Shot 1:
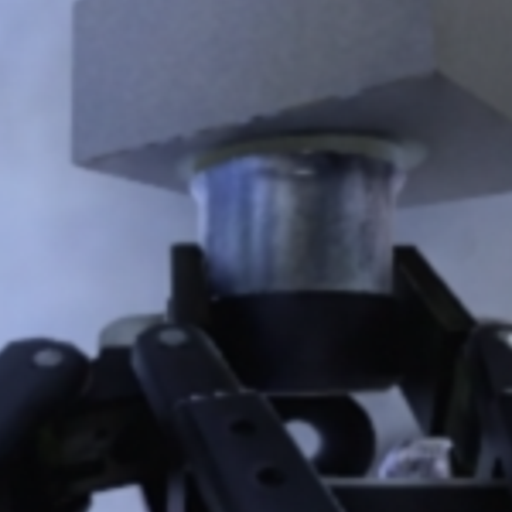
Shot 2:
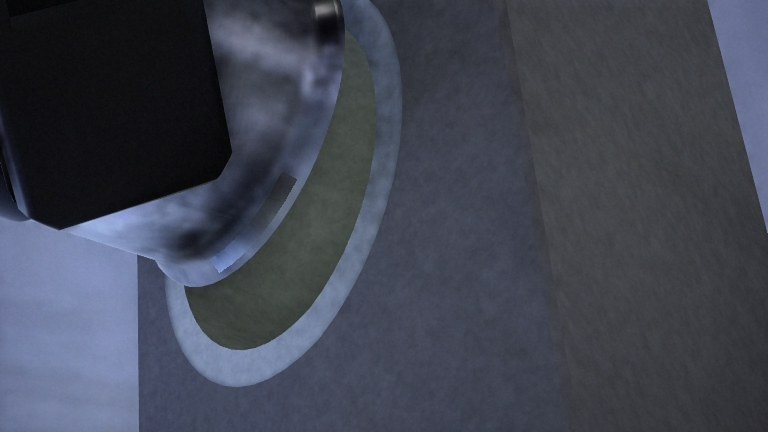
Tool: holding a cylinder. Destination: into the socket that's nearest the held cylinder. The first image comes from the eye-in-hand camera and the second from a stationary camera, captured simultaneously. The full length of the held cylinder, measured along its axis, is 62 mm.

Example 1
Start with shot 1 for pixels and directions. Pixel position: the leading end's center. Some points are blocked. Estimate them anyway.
[295, 183]
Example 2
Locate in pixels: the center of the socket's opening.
[295, 164]
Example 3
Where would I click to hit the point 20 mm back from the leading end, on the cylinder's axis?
[296, 281]
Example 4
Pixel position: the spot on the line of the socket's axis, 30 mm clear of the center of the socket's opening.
[301, 308]
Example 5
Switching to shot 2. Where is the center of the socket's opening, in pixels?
[268, 182]
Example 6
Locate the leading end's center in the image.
[242, 124]
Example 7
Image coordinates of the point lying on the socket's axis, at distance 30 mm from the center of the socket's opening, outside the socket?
[42, 122]
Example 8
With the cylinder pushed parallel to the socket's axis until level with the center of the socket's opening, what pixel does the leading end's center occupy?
[278, 135]
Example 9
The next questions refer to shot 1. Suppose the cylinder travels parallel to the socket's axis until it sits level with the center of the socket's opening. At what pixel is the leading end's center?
[294, 157]
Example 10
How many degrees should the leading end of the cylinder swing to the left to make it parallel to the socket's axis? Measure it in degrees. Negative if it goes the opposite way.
+1
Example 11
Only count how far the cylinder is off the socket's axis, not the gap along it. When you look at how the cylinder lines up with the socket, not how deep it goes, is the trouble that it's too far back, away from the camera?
No
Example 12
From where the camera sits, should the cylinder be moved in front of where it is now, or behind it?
behind
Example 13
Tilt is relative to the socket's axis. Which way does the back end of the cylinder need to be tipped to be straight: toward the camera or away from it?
The back end needs to be tipped away from the camera.
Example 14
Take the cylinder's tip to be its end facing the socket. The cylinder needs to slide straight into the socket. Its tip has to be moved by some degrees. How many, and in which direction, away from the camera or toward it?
4 degrees, toward the camera.
